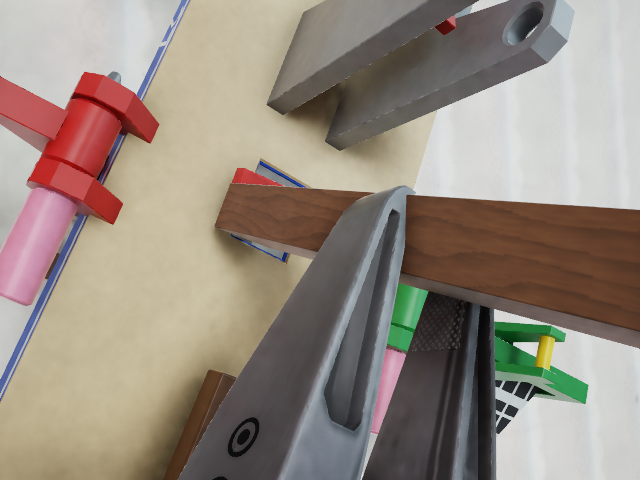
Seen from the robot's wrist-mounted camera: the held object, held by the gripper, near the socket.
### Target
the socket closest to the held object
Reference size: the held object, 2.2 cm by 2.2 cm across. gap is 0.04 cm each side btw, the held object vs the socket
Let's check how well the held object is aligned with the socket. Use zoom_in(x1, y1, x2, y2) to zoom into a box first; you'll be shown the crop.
zoom_in(130, 30, 450, 350)
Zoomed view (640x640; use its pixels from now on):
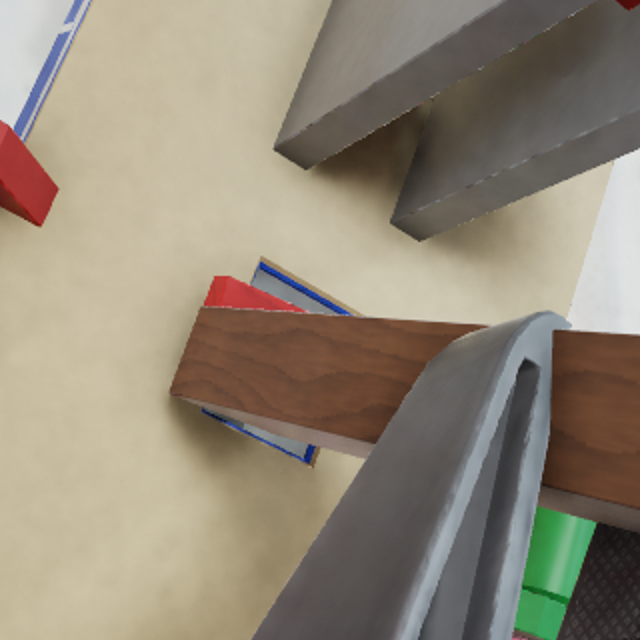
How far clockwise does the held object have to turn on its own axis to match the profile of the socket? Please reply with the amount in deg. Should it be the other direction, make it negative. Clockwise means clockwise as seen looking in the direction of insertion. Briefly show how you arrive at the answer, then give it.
Across its leading end, its midline runs from (220, 412) to (263, 296)
Matched to the socket, that would run from (215, 410) to (268, 299)
So it's rolled about 5° anticlockwise
=> 5
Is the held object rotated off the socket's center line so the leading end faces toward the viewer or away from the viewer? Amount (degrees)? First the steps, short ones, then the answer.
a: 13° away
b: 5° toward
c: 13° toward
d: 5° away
Leading end at (241, 354)
50 mm back along its center line: (385, 375)
If it were straight, that would be at (398, 308)
The difference has a component of 27.2 px toward the viewer
At about 5.9 px/mm, that's 27.2 / 5.9 = 4.6 mm
Its back end leans asin(4.6 / 50) = 5° that way, so its leading end points away from the viewer
=> d
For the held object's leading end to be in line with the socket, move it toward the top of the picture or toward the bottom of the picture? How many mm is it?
Down, 3.6 mm
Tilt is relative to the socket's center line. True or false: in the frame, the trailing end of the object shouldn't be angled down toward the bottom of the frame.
True
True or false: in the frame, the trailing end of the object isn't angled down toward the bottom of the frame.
False
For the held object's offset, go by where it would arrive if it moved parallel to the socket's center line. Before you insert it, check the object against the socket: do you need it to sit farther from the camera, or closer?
Farther
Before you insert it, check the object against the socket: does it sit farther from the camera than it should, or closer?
Closer
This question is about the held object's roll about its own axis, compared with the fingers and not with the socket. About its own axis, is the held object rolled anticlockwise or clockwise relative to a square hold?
Anticlockwise
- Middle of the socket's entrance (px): (287, 362)
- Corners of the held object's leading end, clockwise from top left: (210, 272), (313, 319), (272, 432), (165, 391)
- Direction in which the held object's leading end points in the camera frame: [-0.50, -0.10, 0.86]
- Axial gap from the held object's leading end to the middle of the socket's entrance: 6.1 mm
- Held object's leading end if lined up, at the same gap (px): (303, 358)
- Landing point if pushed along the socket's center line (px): (226, 358)
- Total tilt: 11°
